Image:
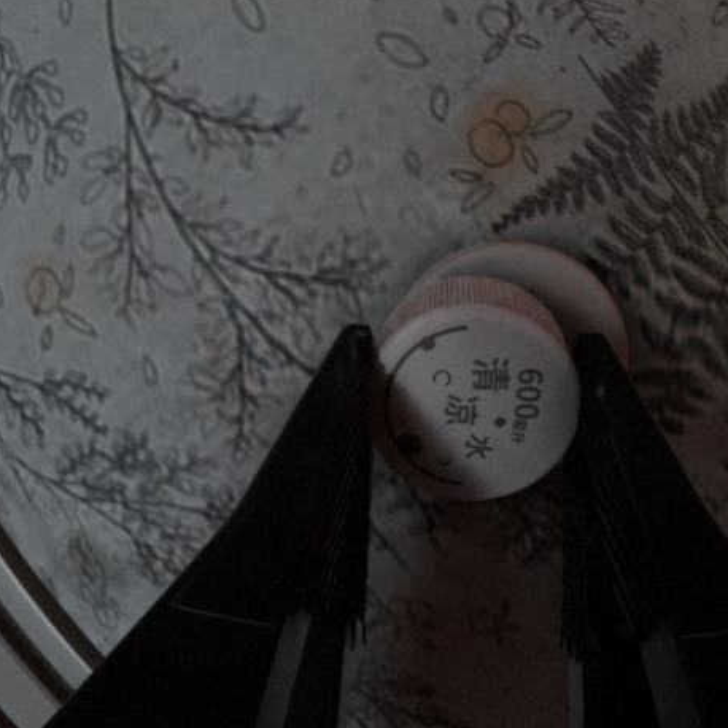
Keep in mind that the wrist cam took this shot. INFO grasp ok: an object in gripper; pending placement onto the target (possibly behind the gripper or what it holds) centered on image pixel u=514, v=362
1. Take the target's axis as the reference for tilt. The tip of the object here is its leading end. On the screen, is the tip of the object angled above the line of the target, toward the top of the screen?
Yes
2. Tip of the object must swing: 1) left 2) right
1
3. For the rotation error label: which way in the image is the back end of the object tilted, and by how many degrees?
Left, 3.8°
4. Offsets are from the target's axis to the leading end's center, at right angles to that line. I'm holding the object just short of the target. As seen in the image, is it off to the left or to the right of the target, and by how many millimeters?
To the left, 7 mm
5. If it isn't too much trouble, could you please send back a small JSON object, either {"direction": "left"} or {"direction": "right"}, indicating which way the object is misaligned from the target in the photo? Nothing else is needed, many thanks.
{"direction": "left"}
